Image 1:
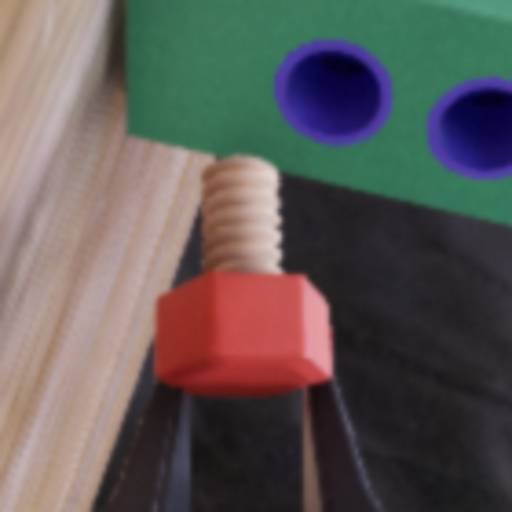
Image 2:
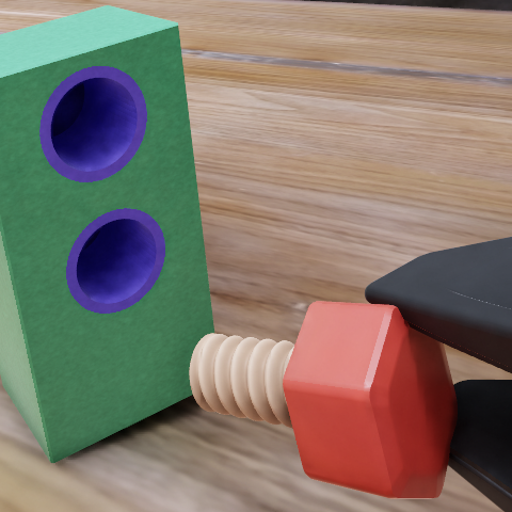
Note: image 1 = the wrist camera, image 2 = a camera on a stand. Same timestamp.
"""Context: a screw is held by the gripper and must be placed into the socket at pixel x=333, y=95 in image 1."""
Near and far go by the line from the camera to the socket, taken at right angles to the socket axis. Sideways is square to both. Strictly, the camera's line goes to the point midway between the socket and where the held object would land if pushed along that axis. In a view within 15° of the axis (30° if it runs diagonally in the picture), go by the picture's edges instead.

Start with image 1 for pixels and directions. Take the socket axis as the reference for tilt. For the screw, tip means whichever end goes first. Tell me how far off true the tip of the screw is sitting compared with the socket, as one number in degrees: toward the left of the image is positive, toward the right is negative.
18°

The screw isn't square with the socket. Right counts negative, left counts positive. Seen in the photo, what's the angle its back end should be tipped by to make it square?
18°

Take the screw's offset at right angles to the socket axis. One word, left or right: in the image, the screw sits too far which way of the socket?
left

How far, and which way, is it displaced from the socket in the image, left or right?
10.9 mm left

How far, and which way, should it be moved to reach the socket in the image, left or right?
10.9 mm right

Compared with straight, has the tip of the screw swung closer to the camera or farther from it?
closer

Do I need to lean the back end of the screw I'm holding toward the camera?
Yes.

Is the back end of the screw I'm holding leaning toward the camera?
No.

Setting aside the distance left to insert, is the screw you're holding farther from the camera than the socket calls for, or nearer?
Farther

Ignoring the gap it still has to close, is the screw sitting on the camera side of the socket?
No

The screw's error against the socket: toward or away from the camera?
Away
